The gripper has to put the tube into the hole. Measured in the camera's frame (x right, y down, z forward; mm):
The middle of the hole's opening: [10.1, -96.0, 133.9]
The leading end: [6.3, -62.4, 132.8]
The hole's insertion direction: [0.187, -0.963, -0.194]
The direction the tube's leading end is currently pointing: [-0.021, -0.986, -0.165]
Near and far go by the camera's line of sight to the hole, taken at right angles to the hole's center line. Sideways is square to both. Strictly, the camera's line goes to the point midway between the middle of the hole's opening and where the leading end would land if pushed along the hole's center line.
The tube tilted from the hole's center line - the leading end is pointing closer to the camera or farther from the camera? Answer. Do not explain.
Farther

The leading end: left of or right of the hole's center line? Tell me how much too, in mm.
2 mm right

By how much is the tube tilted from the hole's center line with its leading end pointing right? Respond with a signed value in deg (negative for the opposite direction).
-12

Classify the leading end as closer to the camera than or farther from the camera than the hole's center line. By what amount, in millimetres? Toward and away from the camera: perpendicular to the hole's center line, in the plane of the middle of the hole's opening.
8 mm closer
